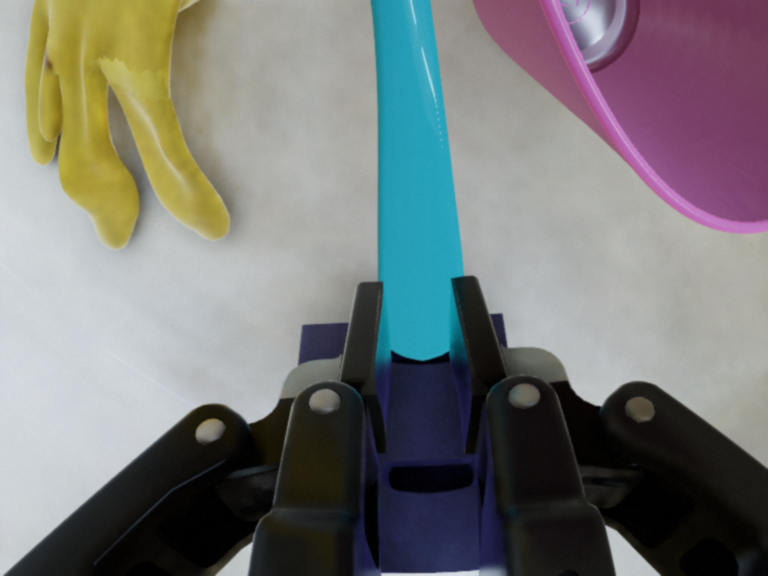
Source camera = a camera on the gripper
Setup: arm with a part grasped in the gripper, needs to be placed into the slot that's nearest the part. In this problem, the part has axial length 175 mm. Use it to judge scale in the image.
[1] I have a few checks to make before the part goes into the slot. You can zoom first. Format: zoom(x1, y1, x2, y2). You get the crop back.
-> zoom(200, 50, 590, 440)
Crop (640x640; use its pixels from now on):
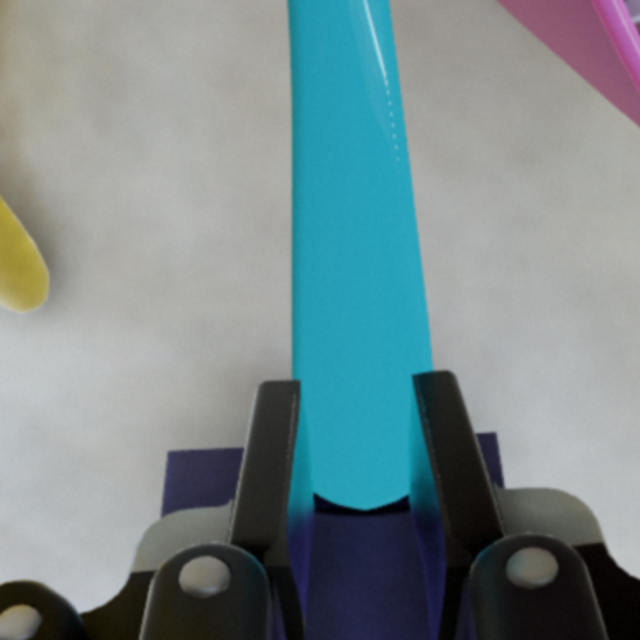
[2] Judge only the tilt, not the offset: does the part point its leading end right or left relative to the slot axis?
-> left
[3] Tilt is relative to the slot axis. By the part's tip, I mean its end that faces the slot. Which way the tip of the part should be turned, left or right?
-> It should be turned to the right.
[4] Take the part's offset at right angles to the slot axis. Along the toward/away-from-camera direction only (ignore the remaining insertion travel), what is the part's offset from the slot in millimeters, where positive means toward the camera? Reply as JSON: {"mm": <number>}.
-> {"mm": 2.7}
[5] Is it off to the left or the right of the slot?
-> left
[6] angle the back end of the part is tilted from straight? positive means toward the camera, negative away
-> -23°
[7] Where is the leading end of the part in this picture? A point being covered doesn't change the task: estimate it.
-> [366, 501]
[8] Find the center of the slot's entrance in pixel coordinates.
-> [370, 492]
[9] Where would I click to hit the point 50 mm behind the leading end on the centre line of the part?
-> [353, 231]
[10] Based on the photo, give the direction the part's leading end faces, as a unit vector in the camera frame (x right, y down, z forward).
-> [0.09, 0.82, 0.57]
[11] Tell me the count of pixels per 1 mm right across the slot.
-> 5.4
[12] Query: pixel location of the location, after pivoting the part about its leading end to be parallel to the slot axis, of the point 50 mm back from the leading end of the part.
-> [348, 330]
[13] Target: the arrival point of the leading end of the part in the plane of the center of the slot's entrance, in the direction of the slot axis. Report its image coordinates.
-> [366, 506]
